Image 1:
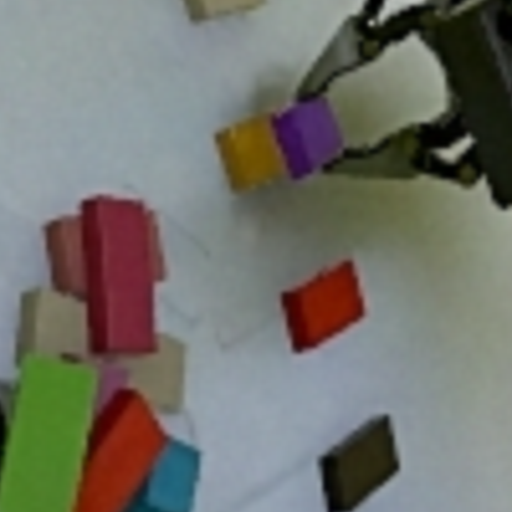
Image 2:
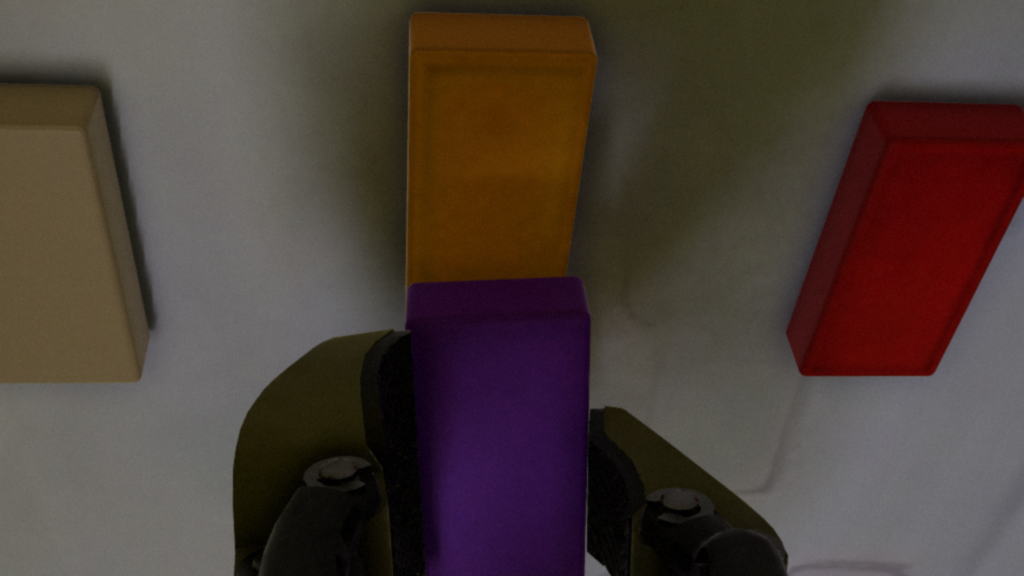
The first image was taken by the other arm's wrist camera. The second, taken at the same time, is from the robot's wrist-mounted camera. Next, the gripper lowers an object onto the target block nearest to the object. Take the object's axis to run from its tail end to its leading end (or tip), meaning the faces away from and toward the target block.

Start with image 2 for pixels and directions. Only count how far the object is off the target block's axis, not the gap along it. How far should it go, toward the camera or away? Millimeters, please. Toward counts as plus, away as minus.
+19 mm
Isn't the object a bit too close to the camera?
No
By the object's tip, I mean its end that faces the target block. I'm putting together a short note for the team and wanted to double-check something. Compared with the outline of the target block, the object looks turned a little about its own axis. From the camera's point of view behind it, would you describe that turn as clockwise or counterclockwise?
Counterclockwise
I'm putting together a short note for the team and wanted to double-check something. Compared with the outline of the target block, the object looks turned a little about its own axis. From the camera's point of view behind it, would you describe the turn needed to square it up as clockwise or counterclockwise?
Clockwise
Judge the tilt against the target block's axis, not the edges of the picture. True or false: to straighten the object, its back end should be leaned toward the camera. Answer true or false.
false
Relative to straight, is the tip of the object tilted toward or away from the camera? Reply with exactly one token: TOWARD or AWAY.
AWAY
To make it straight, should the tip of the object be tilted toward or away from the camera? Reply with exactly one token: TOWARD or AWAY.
TOWARD
